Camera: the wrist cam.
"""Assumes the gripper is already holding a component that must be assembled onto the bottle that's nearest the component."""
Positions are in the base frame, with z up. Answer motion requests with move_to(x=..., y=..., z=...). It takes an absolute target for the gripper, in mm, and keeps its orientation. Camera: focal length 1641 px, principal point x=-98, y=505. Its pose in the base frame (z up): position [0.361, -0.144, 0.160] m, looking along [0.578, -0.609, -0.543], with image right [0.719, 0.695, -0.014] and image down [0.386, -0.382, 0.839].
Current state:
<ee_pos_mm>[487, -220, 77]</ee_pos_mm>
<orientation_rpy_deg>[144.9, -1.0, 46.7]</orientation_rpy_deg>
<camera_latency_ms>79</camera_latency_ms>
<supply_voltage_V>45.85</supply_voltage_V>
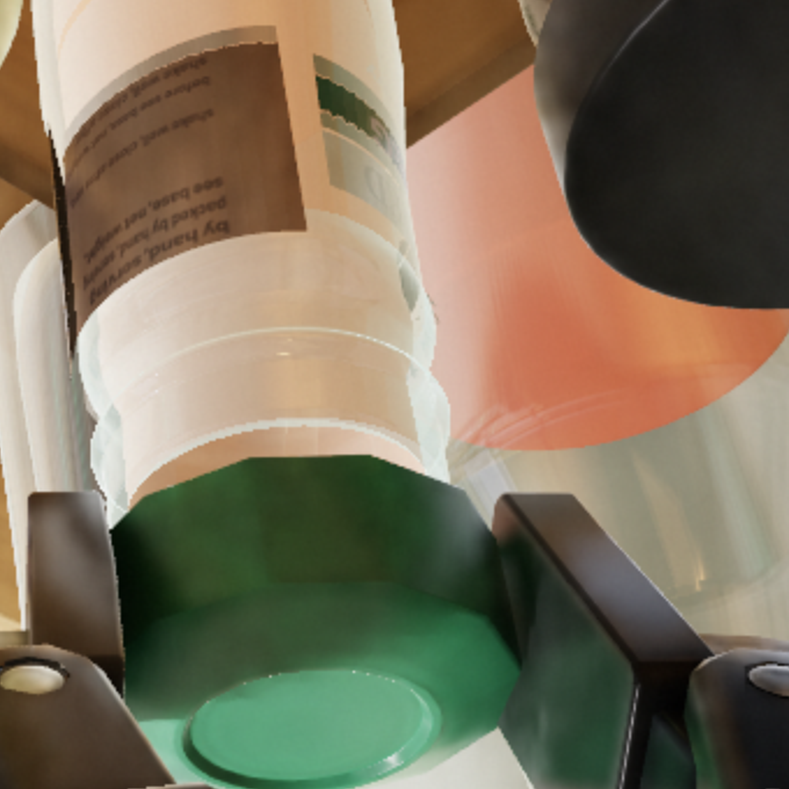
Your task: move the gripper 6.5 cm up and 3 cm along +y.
move_to(x=487, y=-190, z=142)
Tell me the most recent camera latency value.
79 ms
